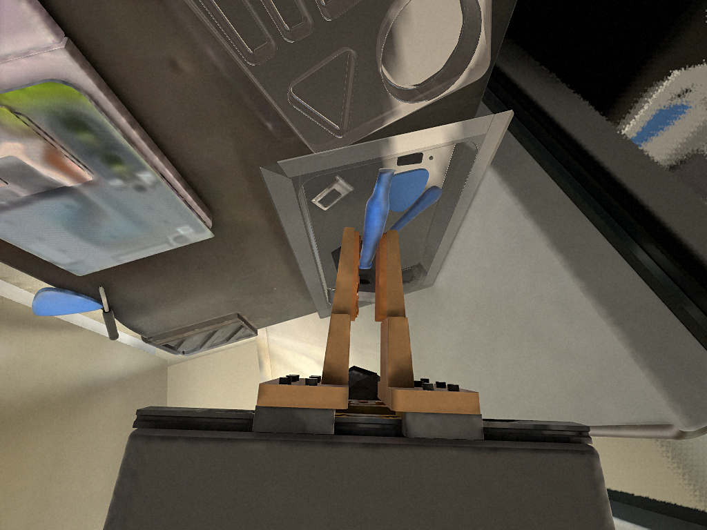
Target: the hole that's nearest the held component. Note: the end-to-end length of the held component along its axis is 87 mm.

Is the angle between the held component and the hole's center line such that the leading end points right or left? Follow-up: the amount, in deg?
0.8° left
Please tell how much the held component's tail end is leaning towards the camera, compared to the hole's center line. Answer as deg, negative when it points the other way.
-1.2
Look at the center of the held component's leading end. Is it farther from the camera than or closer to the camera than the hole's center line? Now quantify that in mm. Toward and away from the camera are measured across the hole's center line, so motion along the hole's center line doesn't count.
4.6 mm farther
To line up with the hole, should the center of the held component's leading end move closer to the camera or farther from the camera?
Closer
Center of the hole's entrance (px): [363, 279]
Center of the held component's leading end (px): [363, 267]
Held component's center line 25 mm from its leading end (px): [366, 251]
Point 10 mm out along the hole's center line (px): [364, 274]
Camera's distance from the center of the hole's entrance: 16.6 cm
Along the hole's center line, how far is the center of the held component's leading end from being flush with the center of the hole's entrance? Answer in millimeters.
Hard to tell from nearly end-on: roughly 0 to 13 mm. A side view would settle it.
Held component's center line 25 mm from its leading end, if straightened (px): [365, 252]
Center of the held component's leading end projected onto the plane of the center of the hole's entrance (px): [362, 270]
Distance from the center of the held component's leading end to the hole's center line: 4.8 mm
